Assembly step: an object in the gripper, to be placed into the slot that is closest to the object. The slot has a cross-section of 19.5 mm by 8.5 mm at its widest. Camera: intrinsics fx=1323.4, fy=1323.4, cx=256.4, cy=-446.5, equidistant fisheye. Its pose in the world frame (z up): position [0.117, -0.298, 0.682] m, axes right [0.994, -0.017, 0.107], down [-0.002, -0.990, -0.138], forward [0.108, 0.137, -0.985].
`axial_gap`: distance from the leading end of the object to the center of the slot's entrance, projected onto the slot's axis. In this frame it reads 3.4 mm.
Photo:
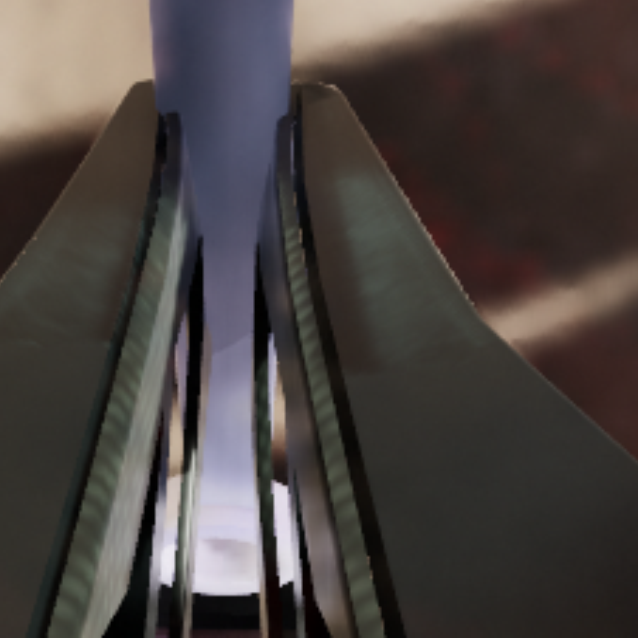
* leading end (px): [224, 570]
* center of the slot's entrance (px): [221, 597]
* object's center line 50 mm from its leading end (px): [216, 315]
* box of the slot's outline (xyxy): [131, 561, 312, 630]
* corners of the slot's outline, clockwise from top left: [132, 561], [307, 565], [312, 630], [131, 626]
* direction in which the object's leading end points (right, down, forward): [0.00, 0.94, 0.34]
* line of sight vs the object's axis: 26°
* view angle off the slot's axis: 25°
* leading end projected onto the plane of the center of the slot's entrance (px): [220, 582]
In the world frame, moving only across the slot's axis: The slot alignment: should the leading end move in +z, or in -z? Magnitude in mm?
+z, 1.7 mm
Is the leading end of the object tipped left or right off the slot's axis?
right
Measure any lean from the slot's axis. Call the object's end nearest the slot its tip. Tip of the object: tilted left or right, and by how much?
Right by 7°
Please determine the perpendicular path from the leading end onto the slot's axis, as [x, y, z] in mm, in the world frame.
[-0.1, -0.9, 1.7]
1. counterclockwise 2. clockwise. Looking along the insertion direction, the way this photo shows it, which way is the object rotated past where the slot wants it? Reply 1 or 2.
2
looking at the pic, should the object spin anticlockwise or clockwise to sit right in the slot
anticlockwise
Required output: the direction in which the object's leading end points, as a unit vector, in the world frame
[0.03, -0.88, -0.47]
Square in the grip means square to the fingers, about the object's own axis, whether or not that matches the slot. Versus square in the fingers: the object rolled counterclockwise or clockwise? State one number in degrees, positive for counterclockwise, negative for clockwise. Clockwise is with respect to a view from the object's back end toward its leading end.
-1
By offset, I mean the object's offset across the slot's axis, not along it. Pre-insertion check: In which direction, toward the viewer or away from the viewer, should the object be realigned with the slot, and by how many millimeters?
Toward the viewer, 1.8 mm
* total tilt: 7°
